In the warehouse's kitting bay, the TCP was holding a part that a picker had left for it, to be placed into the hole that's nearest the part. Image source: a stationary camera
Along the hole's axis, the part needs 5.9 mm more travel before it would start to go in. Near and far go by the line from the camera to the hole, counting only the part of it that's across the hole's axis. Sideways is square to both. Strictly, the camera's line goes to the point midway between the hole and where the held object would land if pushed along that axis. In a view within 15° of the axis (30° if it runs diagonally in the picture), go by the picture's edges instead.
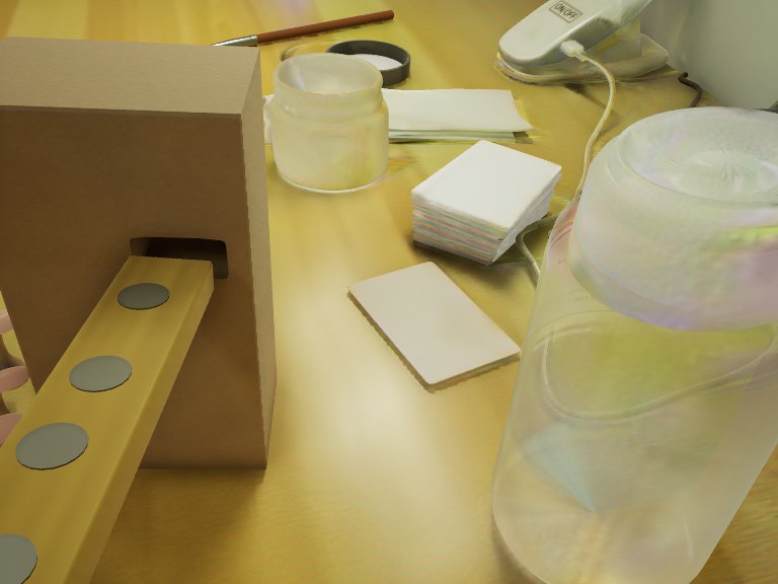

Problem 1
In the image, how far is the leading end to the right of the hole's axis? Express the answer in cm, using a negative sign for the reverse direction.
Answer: -0.1
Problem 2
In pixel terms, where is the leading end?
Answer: (172, 272)
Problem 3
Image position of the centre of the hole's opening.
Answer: (179, 258)
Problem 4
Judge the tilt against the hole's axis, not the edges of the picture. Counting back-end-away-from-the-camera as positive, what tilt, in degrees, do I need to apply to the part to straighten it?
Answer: 6.4 degrees
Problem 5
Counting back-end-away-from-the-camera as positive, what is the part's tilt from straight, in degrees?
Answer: -6.4 degrees
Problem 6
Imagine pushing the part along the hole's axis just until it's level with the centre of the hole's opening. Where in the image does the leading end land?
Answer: (177, 256)
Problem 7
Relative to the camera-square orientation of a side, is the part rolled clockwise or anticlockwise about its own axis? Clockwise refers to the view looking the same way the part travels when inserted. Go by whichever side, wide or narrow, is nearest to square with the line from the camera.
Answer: Anticlockwise
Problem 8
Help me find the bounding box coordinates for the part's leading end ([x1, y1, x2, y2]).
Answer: [129, 253, 215, 290]
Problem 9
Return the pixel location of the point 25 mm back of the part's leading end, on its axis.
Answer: (137, 336)
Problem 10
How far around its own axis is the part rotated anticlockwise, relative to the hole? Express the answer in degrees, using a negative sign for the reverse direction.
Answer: -0.9
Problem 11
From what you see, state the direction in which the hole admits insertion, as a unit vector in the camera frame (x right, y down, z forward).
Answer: [-0.04, -0.62, 0.78]
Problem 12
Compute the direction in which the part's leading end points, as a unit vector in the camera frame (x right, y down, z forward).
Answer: [0.01, -0.50, 0.86]
